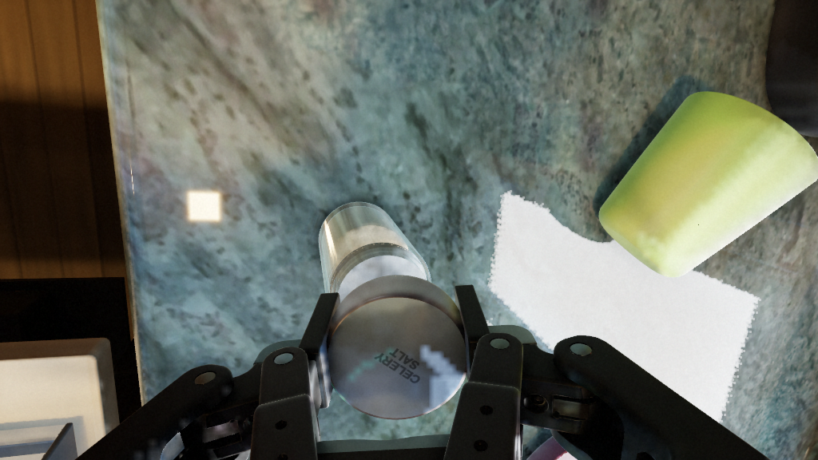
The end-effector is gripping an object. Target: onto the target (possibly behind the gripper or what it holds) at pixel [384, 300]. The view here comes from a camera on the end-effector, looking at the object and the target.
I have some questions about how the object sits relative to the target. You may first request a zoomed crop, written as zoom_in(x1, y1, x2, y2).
zoom_in(290, 190, 540, 440)
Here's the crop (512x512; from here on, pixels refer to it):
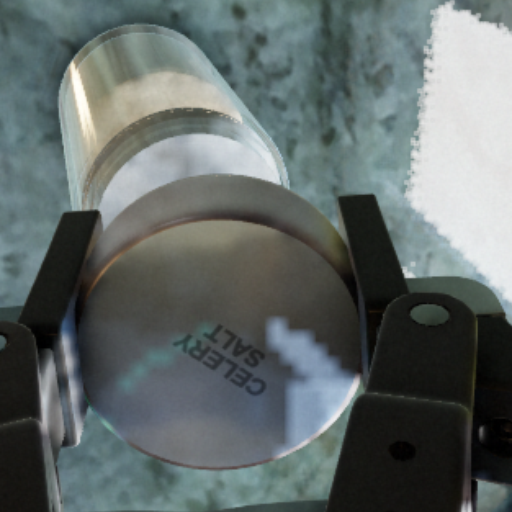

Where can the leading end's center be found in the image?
[219, 299]

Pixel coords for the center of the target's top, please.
[193, 225]

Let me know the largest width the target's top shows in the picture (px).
210 px

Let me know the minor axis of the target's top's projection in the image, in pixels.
185 px

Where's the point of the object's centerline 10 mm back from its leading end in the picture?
[218, 333]

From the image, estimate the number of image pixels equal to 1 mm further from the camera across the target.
4.7

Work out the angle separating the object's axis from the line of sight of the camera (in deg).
30 degrees

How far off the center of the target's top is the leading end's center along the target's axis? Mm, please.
24.7 mm

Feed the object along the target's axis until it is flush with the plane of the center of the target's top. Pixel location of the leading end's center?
[192, 234]

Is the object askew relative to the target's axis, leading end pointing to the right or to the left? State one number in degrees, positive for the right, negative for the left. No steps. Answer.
12

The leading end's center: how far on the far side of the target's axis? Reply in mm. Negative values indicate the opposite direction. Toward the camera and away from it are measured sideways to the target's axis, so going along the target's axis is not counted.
1.6

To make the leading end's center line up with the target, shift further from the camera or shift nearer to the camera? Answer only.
Nearer

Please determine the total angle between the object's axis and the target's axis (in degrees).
13 degrees
